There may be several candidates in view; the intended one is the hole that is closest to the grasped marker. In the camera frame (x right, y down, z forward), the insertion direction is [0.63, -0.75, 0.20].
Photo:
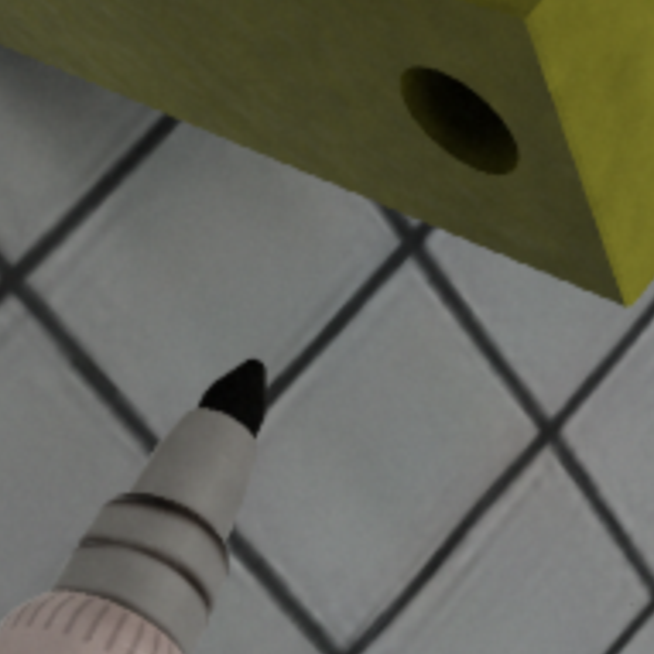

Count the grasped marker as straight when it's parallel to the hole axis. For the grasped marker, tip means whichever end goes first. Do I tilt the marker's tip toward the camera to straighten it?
Yes.

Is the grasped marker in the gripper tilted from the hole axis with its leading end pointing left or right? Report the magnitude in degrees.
10.5° left

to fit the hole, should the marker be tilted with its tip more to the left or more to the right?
right

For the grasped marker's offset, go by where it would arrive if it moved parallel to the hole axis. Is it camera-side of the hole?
No.
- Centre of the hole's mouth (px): [458, 121]
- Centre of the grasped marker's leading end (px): [257, 363]
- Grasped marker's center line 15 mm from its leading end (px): [184, 502]
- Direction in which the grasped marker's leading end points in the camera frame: [0.39, -0.78, 0.49]
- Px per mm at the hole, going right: 11.8

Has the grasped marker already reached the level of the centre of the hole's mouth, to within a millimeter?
No
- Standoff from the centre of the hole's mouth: 27 mm
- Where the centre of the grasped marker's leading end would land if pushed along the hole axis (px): [453, 132]
